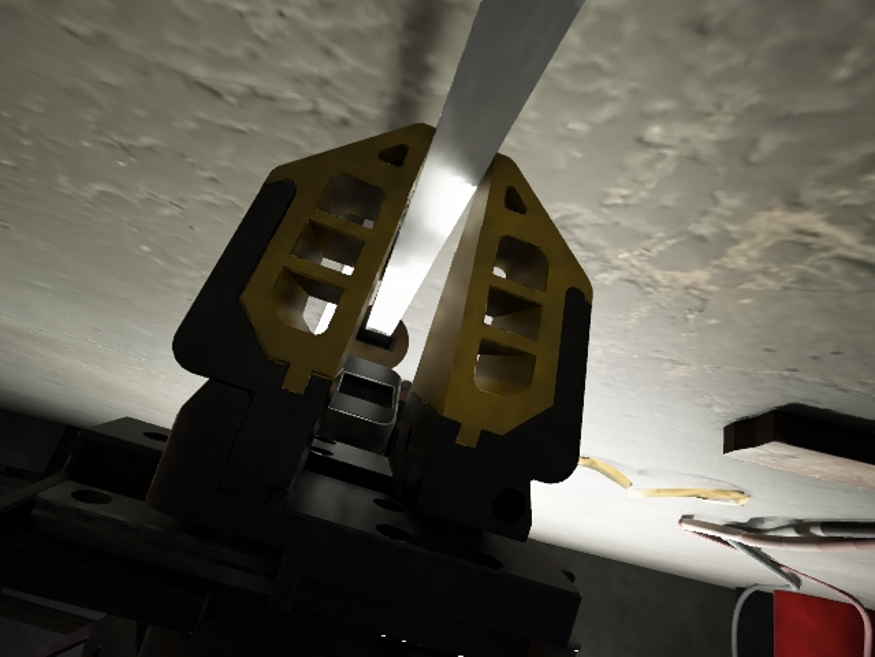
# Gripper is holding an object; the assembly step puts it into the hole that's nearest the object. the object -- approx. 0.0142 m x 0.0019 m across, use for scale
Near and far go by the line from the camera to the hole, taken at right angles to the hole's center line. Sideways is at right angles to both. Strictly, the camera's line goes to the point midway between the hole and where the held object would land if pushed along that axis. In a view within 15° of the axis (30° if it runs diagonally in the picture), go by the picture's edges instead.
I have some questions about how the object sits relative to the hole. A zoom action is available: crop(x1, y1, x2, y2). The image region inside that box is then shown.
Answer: crop(310, 240, 450, 380)
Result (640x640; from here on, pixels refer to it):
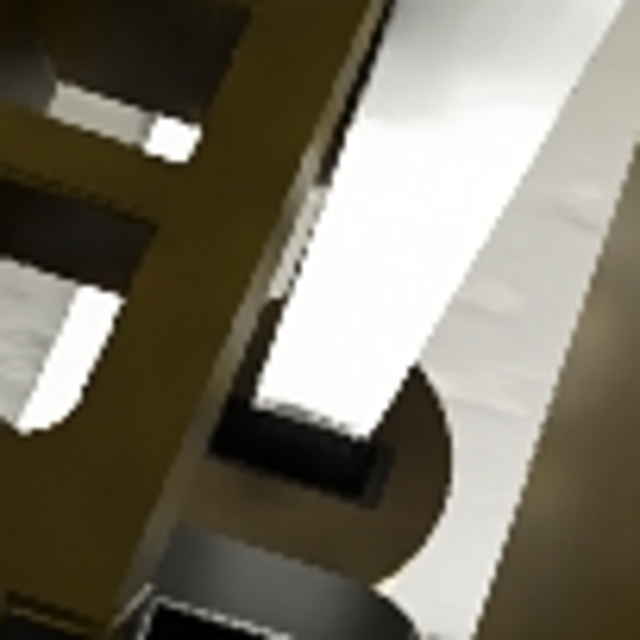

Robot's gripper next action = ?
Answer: Swing the object's back end 6 deg away from the viewer, pivoting on its leading end. Then push it straight in.
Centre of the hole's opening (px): (292, 448)
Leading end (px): (311, 415)
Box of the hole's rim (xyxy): [205, 396, 378, 500]
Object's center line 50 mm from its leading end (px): (366, 299)
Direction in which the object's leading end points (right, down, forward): [-0.21, 0.23, 0.95]
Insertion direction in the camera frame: [-0.25, 0.32, 0.91]
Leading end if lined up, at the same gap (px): (303, 426)
